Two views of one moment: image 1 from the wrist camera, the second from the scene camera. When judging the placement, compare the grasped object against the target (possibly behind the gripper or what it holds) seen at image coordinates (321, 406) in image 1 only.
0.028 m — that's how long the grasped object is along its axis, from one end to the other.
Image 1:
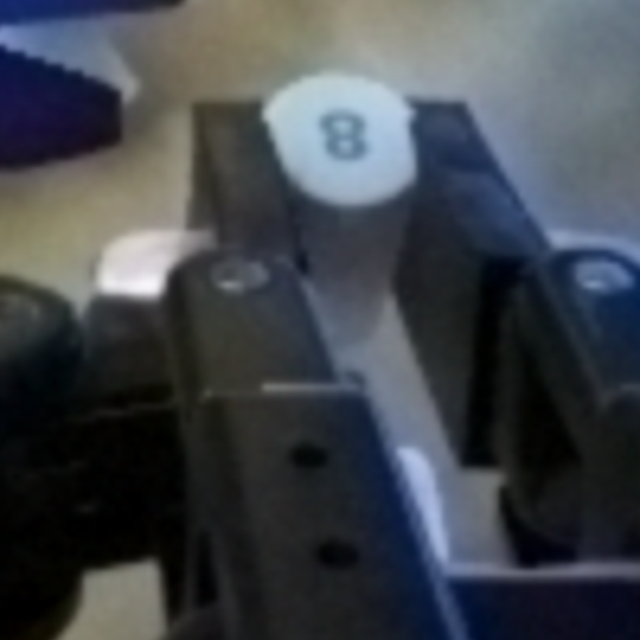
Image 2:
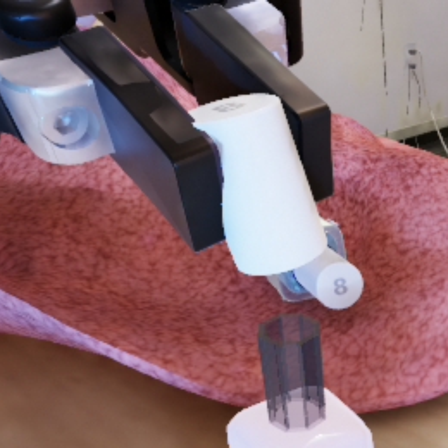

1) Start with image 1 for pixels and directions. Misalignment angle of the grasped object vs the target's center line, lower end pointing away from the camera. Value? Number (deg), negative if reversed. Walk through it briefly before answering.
Lower end at (313, 285)
20 mm back along its center line: (334, 179)
If it were straight, that would be at (296, 162)
The difference has a component of 18.4 px towards the camera
At about 6.82 px/mm, that's 18.4 / 6.82 = 2.7 mm
Its back end leans asin(2.7 / 20) = 8° that way, so its lower end points away from the camera
So: 8
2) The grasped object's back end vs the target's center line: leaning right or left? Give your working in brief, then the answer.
Lower end at (313, 285)
20 mm back along its center line: (334, 179)
If it were straight, that would be at (296, 162)
The difference has a component of 35.5 px right
At about 9.44 px/mm, that's 35.5 / 9.44 = 3.8 mm
Its back end leans asin(3.8 / 20) = 11° that way, so its lower end points left
So: right
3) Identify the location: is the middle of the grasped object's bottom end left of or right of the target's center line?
right
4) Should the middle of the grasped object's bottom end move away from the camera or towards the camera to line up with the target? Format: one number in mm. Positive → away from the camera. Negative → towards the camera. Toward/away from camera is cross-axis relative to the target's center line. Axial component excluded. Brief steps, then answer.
Image 1: lower end at (313, 285), target at (321, 406)
Image 2: lower end at (282, 253), target at (289, 328)
Let g be the gap along the axis, d the offset away from image 1's camera, and s the offset to the right in image 1
s ≈ 1.0 mm
In image 1 it looks 13.3 mm out along the axis: 0.59 g + 0.81 d = 13.3
In image 2 it looks 14.8 mm out along the axis: 0.86 g - 0.46 d - 0.24 s = 14.8
Solving: g = 18.9 mm, d = 2.6 mm
So: -2.6
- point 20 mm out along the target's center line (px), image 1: (306, 297)
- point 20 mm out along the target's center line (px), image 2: (279, 242)
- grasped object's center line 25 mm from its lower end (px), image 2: (234, 122)
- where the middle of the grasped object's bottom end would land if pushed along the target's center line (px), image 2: (291, 335)
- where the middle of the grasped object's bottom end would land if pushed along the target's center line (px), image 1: (326, 387)
